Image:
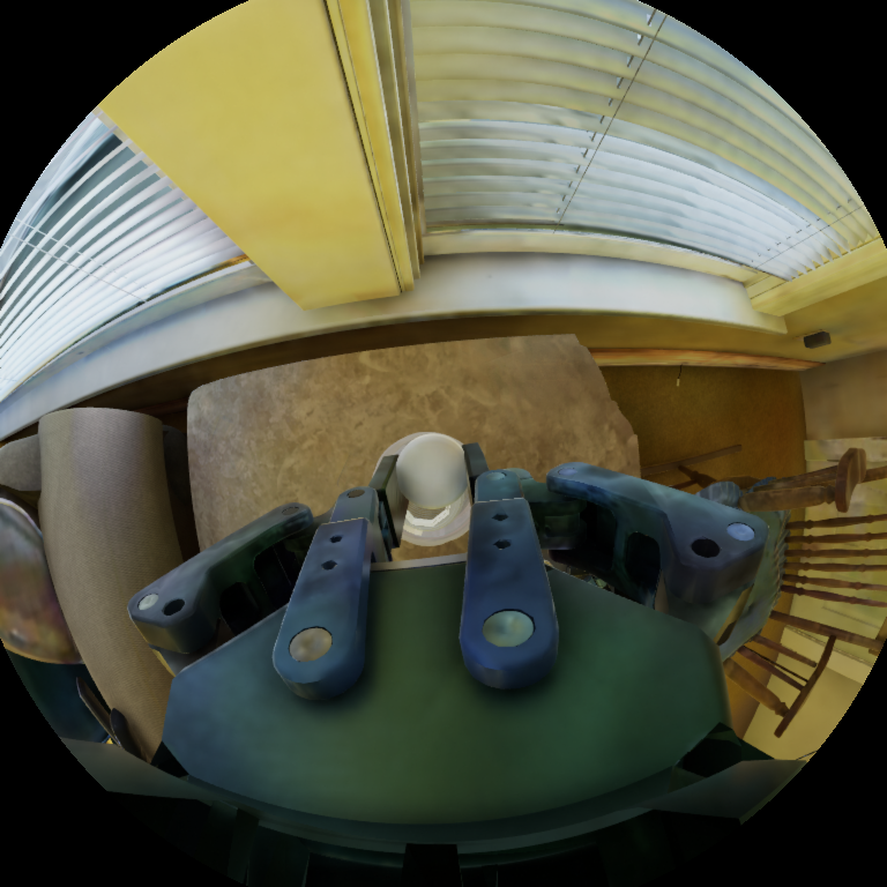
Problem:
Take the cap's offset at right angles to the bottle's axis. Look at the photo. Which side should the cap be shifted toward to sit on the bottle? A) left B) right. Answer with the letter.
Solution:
A

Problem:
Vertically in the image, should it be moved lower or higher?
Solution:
Lower

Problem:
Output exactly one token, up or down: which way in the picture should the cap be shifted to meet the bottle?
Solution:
down

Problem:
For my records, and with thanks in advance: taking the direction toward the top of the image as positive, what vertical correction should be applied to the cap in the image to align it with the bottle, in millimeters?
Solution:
-14 mm

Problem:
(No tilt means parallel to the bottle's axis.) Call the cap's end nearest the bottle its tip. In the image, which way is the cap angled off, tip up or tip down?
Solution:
Tip up
